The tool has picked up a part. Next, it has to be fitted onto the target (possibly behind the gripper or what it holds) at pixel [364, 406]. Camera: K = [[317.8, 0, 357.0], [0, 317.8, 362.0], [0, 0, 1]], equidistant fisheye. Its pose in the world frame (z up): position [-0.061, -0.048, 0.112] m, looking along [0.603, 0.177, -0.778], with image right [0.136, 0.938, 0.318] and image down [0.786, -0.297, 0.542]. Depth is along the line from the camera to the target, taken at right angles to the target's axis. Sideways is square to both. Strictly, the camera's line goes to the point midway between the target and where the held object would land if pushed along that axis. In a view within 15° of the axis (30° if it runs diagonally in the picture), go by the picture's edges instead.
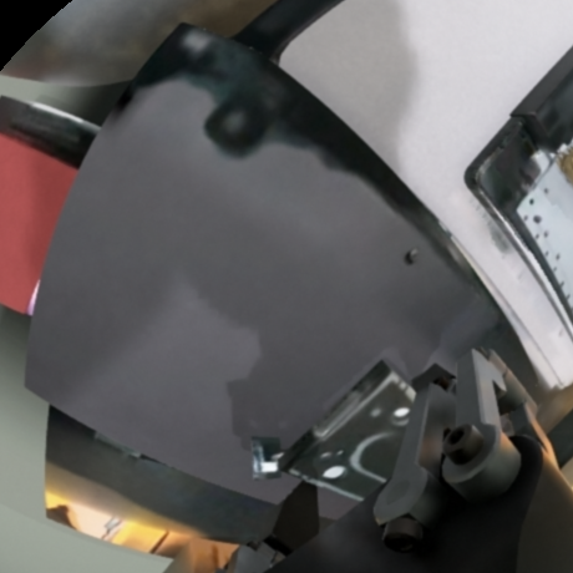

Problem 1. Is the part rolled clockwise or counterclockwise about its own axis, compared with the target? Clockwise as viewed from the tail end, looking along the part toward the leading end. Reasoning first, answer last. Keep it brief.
Across its leading end, its midline runs from (338, 488) to (430, 406)
Matched to the target, that would run from (339, 488) to (429, 405)
So it's rolled about 2° clockwise
Answer: Clockwise
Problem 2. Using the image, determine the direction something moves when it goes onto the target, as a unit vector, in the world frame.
[0.00, 0.00, -1.00]
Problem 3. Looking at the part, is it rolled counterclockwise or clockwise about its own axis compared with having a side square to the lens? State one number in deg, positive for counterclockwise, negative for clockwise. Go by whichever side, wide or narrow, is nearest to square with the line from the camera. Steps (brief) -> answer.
Across its leading end, its midline runs from (338, 488) to (430, 406)
Square to the camera, that would run from (327, 480) to (437, 417)
So it's rolled about 18° counterclockwise
Answer: 18
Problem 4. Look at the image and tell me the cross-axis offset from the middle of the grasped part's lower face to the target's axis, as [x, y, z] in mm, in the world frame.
[-31.1, -4.8, 0.0]
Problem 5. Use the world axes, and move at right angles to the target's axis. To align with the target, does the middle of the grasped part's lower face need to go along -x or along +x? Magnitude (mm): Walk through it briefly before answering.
Move right ≈ 1.6 mm, along [-0.20, 0.98, 0.00]
Move farther from the camera ≈ -31.5 mm, along [0.98, 0.20, 0.00]
x: 1.6 × -0.2 + -31.5 × 0.98 = -31.2 mm
Answer: -x, 31.2 mm
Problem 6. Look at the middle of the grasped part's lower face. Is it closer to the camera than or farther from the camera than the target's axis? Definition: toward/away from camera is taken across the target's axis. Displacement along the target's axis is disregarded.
Farther
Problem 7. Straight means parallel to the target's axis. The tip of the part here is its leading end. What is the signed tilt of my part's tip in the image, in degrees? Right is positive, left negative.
-2°
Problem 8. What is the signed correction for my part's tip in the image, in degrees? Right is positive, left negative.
2°
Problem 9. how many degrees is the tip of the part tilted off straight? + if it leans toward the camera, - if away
-5°
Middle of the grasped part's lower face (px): (382, 449)
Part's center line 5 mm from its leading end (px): (386, 455)
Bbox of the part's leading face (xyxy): [278, 359, 463, 506]
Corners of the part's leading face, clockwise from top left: (278, 458), (381, 359), (463, 438), (383, 506)
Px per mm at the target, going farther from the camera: 1.4
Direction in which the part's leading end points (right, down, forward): [-0.33, -0.46, 0.83]
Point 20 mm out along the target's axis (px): (378, 434)
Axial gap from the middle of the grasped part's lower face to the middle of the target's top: 6.5 mm
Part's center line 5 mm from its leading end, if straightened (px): (386, 456)
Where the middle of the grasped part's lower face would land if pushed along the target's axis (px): (378, 441)
